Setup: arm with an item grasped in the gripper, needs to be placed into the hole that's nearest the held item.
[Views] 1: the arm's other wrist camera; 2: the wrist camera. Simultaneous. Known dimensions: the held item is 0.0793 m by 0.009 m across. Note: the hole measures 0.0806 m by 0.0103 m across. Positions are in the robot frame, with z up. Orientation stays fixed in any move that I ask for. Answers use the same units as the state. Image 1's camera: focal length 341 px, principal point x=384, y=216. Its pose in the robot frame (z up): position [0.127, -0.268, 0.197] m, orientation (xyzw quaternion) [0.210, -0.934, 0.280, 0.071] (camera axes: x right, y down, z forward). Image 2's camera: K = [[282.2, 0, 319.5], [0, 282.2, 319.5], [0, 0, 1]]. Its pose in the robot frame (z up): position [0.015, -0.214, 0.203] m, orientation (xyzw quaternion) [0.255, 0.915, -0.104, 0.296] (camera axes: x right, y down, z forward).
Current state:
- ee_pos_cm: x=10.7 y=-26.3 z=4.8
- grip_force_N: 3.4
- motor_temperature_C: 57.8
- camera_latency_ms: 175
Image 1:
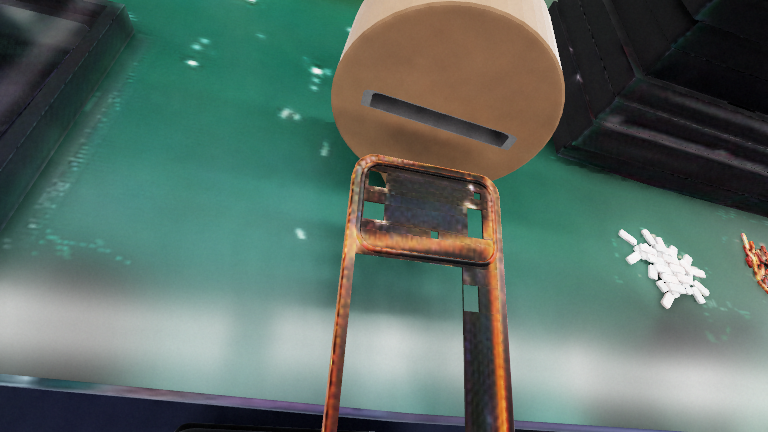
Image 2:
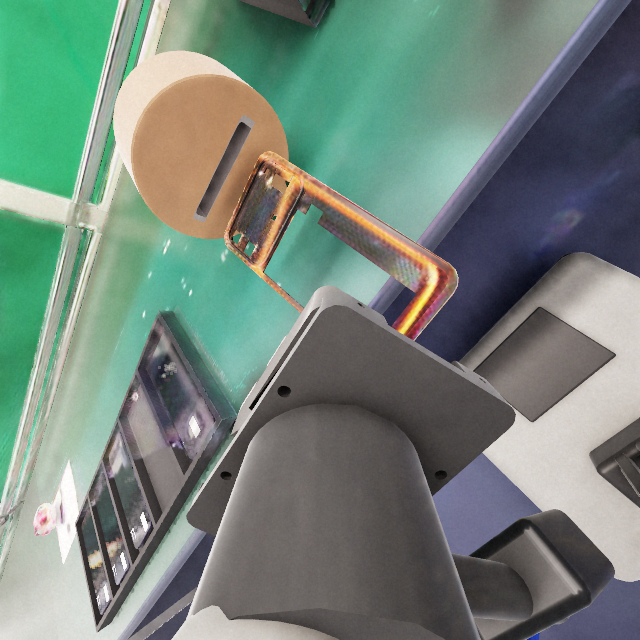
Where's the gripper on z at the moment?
4.8 cm

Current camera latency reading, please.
175 ms
